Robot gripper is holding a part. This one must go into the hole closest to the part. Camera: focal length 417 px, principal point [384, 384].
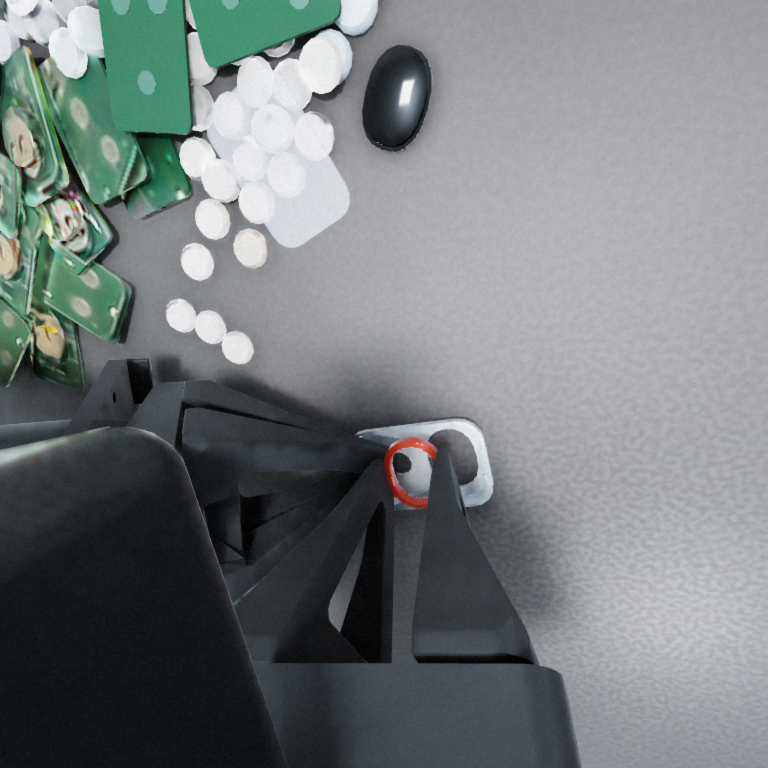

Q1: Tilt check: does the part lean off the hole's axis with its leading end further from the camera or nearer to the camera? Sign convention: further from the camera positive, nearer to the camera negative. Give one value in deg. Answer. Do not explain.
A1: 1

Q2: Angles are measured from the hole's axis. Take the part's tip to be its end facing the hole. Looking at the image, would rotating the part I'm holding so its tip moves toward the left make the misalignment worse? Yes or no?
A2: Yes

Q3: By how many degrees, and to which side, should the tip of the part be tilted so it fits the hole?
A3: 3° to the right

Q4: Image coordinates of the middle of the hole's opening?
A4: [418, 468]

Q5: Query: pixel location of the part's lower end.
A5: [416, 470]

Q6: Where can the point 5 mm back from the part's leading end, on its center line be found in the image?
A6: [414, 478]

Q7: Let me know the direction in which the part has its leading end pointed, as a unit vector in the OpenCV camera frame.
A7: [0.21, -0.36, 0.91]

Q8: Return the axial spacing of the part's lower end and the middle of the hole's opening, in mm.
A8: 4.7

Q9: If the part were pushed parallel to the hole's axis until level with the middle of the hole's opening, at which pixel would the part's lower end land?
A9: [419, 463]
